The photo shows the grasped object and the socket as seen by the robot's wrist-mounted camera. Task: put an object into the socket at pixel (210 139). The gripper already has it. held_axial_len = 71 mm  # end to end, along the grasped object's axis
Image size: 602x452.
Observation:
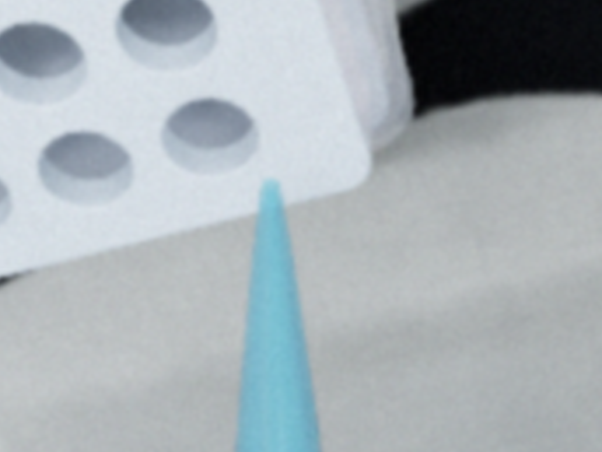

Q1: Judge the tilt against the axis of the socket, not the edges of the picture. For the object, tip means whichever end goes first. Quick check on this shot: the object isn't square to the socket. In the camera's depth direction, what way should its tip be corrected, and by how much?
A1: Toward the camera, 2°
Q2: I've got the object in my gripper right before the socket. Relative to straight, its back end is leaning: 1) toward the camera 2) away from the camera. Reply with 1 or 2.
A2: 1
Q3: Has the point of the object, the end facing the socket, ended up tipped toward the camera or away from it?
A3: Away from it
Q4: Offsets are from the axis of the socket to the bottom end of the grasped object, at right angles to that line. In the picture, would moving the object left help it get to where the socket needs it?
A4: Yes
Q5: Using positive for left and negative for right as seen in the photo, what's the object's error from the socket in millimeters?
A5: -5 mm
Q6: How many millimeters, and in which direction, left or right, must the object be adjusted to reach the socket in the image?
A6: 5 mm, left
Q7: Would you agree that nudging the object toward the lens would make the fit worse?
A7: Yes
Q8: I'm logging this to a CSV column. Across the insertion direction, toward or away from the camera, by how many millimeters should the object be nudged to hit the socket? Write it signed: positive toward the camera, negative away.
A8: -2
